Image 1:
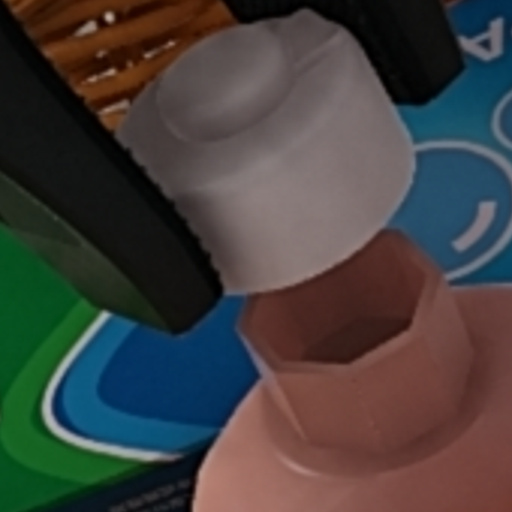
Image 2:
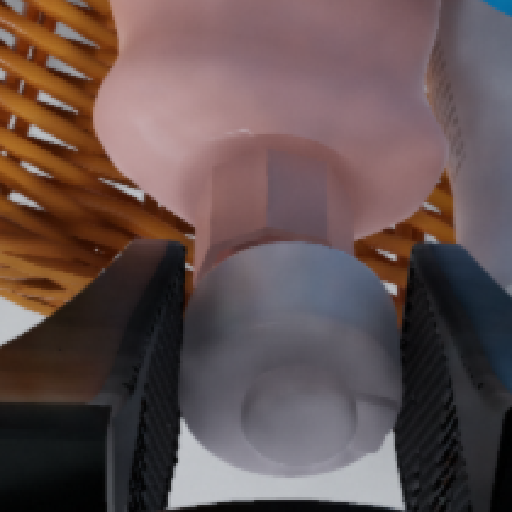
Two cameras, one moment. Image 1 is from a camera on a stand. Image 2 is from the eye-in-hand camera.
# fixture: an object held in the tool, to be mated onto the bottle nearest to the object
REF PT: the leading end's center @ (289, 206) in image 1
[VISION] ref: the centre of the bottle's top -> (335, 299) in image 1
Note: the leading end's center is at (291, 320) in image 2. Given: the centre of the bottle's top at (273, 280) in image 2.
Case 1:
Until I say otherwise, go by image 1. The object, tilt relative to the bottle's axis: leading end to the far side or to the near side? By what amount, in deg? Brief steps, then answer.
Leading end at (289, 206)
10 mm back along its center line: (245, 135)
If it were straight, that would be at (259, 139)
The difference has a component of 10.1 px to the far side
At about 6.92 px/mm, that's 10.1 / 6.92 = 1.5 mm
Its back end leans asin(1.5 / 10) = 9° that way, so its leading end points to the near side
Final answer: 9 degrees to the near side

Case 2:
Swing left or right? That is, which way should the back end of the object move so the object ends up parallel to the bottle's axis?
right

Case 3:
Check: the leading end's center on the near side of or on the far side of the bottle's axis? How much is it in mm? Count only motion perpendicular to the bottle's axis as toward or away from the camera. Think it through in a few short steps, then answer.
Image 1: leading end at (289, 206), bottle at (335, 299)
Image 2: leading end at (291, 320), bottle at (273, 280)
Let g be the gap along the axis, d the offset away from image 1's camera, and s the offset to the right in image 1
s ≈ -0.3 mm
In image 1 it looks 10.4 mm out along the axis: 0.67 g + 0.74 d = 10.4
In image 2 it looks 4.8 mm out along the axis: 0.75 g - 0.57 d + 0.33 s = 4.8
Solving: g = 10.2 mm, d = 4.8 mm
Final answer: 4.8 mm to the far side
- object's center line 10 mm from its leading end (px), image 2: (291, 377)
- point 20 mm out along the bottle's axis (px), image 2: (272, 409)
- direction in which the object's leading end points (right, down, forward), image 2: [-0.08, -0.63, 0.77]
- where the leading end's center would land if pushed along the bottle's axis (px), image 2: (291, 258)
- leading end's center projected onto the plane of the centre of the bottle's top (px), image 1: (318, 268)

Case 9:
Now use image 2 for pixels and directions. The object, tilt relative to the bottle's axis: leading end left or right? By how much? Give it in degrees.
1 degree right
